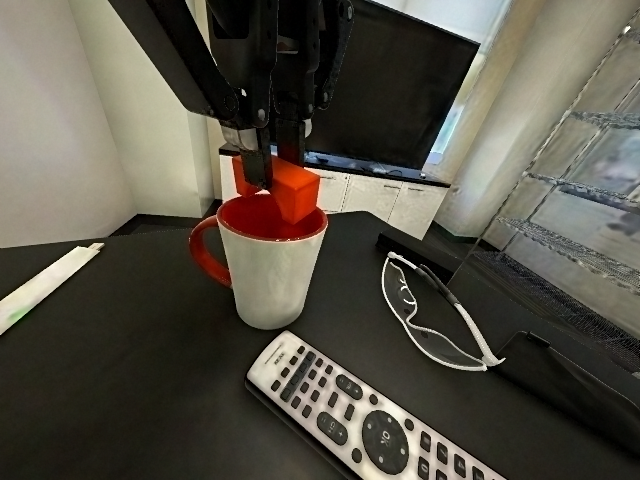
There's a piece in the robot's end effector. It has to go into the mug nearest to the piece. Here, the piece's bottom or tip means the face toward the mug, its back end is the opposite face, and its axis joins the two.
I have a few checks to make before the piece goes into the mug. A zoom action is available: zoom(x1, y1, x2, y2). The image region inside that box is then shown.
zoom(160, 90, 350, 280)
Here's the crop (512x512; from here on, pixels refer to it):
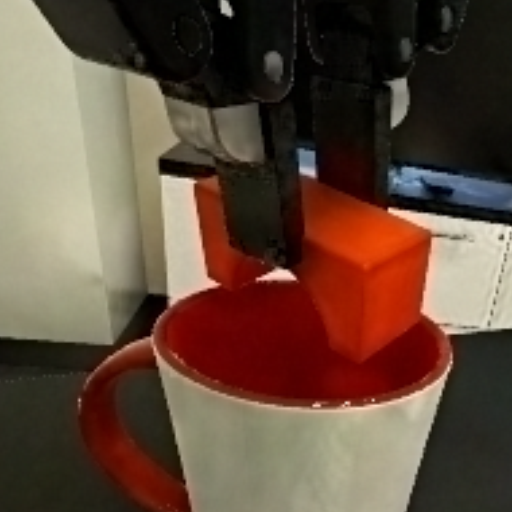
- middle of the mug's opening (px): (312, 328)
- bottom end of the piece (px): (313, 300)
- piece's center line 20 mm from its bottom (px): (312, 240)
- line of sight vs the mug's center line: 65°
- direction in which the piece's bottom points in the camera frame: [-0.14, 0.72, 0.68]
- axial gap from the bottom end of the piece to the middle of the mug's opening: 10 mm
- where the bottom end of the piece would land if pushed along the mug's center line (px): (311, 329)
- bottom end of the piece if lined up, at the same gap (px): (313, 300)

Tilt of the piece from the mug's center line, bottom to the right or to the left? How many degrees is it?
3° right

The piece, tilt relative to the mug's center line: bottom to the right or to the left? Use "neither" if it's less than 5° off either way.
neither

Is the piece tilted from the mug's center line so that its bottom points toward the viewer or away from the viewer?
away

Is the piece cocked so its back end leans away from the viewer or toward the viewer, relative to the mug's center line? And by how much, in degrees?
11° toward

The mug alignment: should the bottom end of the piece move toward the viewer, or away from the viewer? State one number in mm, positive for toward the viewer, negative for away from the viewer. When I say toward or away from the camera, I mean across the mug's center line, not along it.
0
